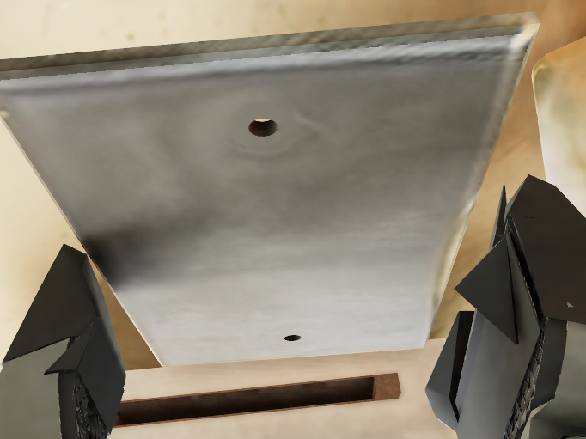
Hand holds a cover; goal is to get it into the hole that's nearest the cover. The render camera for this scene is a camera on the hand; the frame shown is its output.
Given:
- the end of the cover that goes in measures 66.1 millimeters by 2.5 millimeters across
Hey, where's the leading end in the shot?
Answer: (293, 353)

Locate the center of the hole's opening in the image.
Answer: (243, 401)

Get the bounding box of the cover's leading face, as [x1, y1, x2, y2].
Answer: [161, 339, 425, 367]

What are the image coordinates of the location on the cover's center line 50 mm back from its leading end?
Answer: (283, 266)

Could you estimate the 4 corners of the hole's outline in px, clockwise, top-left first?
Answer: (110, 404), (374, 376), (377, 398), (108, 426)

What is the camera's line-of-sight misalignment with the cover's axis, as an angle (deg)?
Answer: 19°

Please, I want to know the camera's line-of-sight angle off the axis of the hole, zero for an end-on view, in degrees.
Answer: 23°

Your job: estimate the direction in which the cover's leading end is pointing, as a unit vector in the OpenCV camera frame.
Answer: [0.03, 0.45, 0.89]

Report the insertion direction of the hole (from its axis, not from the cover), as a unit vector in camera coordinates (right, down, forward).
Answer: [0.05, 0.56, 0.83]

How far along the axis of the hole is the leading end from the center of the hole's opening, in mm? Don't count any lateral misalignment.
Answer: 14.9 mm

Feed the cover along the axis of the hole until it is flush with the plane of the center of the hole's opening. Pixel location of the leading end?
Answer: (296, 378)

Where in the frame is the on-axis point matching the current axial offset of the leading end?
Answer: (236, 378)

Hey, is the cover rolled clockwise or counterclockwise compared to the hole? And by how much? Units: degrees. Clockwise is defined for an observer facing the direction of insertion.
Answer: Clockwise, 2°

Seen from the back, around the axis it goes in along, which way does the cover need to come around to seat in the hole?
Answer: Counterclockwise

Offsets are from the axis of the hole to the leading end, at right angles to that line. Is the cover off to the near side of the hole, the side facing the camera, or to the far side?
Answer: far

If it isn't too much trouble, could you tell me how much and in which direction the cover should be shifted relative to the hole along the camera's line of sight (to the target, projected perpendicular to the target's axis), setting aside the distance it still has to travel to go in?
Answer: 3.3 mm toward the camera

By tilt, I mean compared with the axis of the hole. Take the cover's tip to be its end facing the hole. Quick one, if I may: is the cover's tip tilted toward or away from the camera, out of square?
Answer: Away

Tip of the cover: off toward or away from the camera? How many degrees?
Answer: Away, 7°
